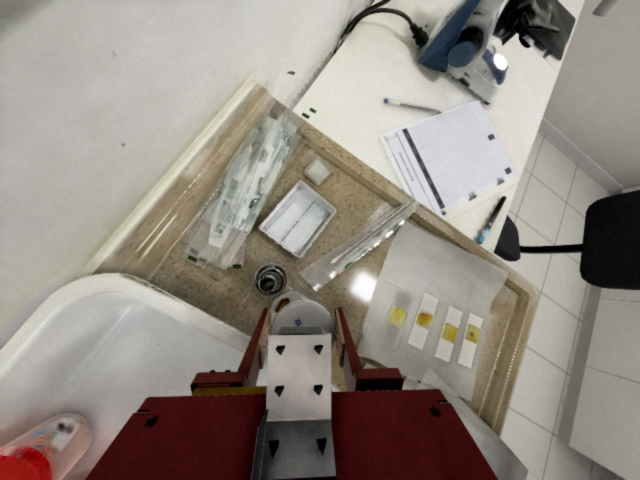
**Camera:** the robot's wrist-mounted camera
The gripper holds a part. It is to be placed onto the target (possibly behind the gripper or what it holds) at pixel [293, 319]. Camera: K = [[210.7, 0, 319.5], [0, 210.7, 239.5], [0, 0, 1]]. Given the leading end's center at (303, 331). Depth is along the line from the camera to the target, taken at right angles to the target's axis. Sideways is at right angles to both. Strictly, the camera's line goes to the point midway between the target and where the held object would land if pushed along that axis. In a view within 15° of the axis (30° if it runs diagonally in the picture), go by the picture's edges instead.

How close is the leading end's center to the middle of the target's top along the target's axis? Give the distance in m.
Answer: Hard to tell from nearly end-on: roughly 0.0150 to 0.0380 m. A side view would settle it.
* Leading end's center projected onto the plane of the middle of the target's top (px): (298, 323)
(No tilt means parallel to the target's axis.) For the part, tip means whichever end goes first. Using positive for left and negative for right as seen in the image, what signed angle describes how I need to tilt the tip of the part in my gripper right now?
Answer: 9°
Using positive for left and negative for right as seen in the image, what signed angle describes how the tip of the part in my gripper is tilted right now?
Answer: -9°
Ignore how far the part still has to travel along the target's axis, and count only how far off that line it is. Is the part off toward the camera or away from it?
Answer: away
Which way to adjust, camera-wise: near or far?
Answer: Near.
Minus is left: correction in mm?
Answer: -2.3 mm
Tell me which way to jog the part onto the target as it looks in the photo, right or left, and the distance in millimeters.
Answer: Left, 2.3 millimeters
